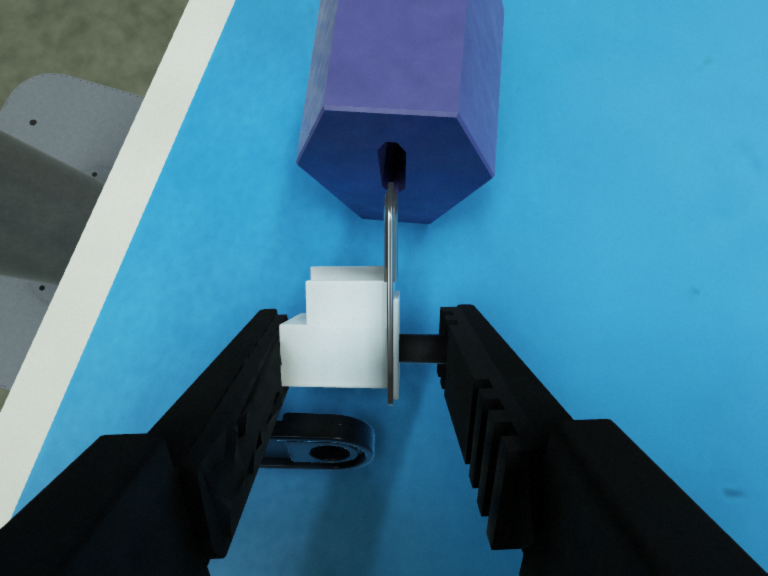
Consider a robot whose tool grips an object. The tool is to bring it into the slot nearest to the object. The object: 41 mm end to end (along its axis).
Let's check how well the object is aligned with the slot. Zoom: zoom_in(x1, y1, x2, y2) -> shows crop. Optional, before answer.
zoom_in(150, 60, 560, 470)
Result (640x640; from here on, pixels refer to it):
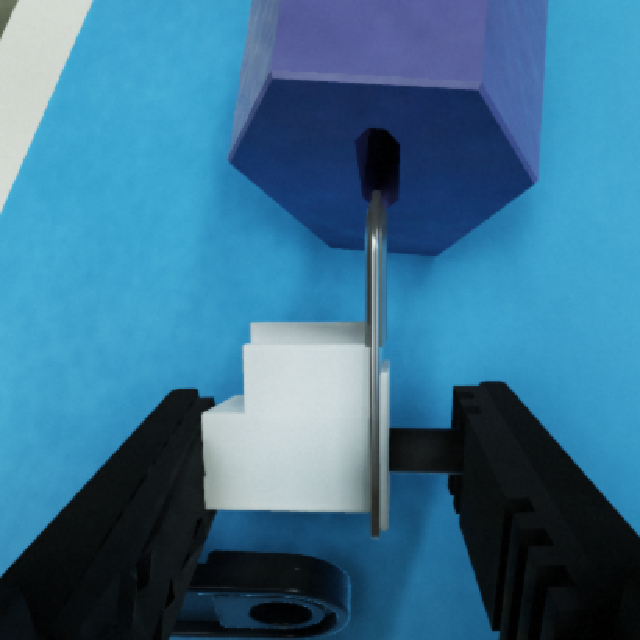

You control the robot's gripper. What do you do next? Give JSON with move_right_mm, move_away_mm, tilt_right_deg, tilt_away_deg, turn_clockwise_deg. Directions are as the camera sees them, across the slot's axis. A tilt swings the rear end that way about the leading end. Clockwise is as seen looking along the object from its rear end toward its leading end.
{"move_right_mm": 0.0, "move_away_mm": 2.4, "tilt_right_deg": -6, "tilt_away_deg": -13, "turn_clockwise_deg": 0}
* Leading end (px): [376, 192]
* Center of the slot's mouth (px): [379, 173]
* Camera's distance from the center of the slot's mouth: 6.9 cm
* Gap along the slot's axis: 4 mm
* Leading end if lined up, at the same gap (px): [376, 201]
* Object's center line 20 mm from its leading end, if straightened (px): [360, 351]
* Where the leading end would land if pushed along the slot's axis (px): [379, 164]
